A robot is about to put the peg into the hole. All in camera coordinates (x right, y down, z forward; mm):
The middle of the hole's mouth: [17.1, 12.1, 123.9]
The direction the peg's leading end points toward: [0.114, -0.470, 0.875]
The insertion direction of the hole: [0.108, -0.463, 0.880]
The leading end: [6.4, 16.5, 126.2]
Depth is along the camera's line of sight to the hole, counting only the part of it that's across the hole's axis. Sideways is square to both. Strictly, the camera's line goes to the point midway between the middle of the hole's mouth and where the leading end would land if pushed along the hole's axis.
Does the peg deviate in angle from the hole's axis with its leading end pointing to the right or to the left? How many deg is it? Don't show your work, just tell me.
0°
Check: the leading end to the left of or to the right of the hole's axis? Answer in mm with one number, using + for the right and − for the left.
-11
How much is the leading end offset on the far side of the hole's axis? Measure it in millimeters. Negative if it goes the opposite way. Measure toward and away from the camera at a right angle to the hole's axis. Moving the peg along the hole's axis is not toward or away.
5
